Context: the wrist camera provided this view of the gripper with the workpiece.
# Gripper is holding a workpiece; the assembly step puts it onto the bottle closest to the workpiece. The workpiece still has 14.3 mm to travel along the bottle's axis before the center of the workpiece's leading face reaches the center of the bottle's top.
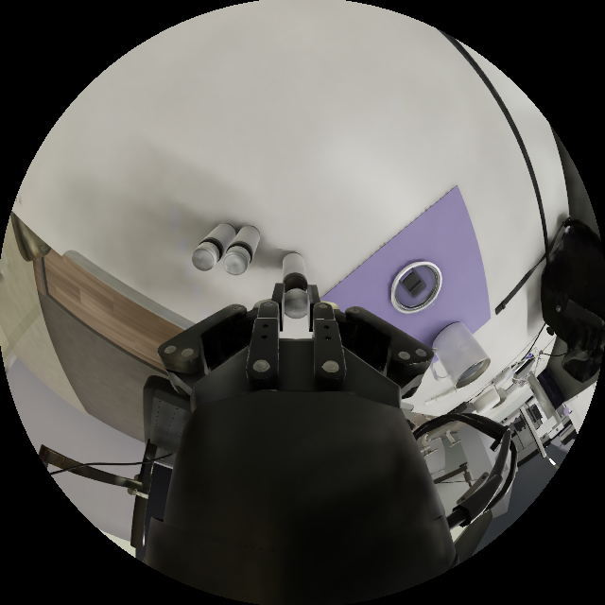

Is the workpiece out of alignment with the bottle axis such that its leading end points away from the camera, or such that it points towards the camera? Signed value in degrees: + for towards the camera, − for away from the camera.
2.2
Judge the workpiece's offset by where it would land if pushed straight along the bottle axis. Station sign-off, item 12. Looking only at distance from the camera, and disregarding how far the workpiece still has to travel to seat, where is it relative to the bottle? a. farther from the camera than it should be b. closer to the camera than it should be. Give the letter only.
b
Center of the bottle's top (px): (295, 291)
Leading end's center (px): (296, 299)
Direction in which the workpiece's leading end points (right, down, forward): [-0.01, -0.61, 0.79]
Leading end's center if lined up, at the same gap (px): (296, 301)
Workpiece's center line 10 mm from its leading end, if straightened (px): (296, 306)
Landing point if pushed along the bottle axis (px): (295, 290)
